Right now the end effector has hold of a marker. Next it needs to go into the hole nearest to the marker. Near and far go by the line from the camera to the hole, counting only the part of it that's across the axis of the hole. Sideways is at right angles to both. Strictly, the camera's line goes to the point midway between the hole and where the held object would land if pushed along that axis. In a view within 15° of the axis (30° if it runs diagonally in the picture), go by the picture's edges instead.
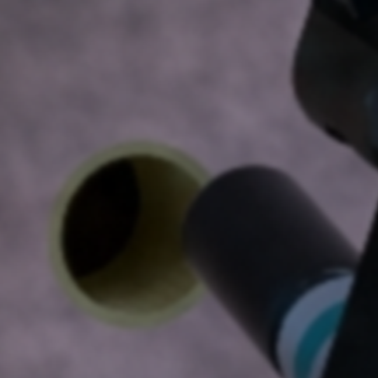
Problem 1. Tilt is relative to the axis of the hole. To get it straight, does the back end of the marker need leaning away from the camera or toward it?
Toward the camera

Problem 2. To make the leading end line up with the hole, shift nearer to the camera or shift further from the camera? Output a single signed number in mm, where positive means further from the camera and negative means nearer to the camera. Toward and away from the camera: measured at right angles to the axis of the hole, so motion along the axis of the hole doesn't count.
-0.7

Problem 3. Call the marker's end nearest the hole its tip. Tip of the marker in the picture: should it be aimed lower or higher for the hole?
lower

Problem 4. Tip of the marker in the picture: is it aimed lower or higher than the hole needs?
higher

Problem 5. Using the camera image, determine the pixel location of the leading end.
(240, 221)

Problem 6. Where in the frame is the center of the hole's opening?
(138, 235)

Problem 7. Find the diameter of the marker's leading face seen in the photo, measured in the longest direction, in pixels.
137

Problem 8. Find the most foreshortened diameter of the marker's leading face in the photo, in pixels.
117

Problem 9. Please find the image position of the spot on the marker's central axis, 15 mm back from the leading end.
(298, 289)

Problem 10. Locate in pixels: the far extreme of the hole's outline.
(208, 265)

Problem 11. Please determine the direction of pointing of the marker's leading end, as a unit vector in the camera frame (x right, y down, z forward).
[-0.38, -0.43, 0.82]

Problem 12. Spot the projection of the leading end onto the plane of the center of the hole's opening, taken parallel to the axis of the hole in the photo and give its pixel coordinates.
(165, 190)

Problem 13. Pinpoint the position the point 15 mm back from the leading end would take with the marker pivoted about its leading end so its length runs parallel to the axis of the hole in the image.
(294, 244)
